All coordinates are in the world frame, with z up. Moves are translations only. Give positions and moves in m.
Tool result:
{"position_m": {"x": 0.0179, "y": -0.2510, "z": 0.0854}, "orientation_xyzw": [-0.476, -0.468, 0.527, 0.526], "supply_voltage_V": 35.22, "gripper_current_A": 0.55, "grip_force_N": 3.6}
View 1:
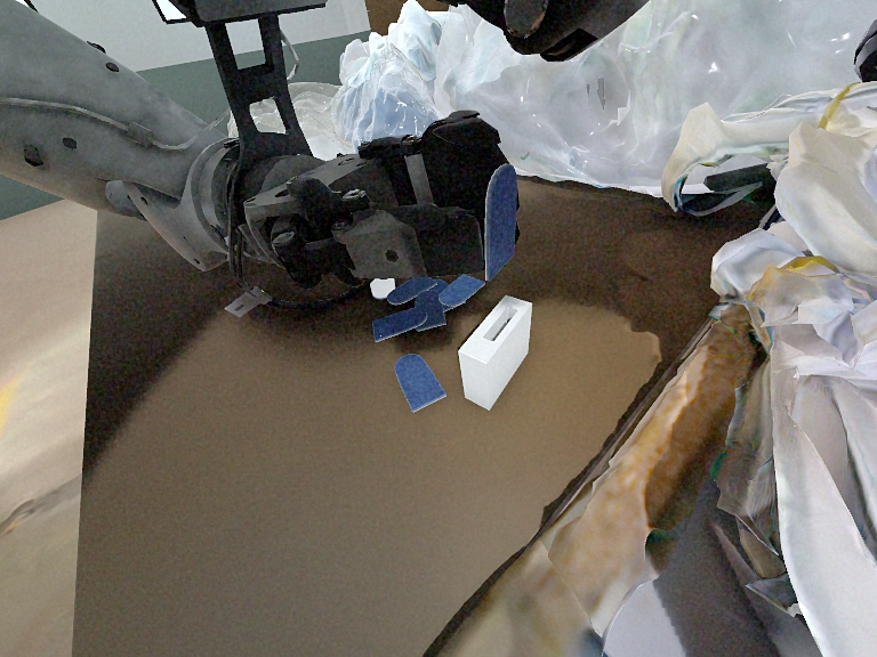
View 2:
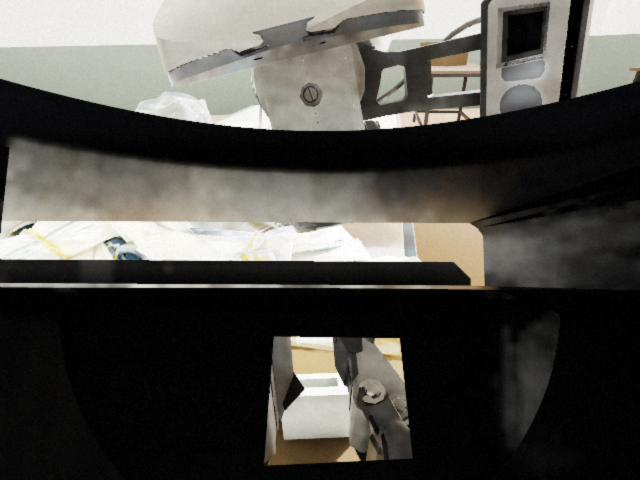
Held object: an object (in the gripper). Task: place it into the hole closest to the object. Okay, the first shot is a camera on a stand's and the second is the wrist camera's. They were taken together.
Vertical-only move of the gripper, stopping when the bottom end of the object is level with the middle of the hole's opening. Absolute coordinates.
{"x": 0.0179, "y": -0.2510, "z": 0.0551}
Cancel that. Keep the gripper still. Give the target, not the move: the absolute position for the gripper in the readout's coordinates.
{"x": 0.0179, "y": -0.2510, "z": 0.0854}
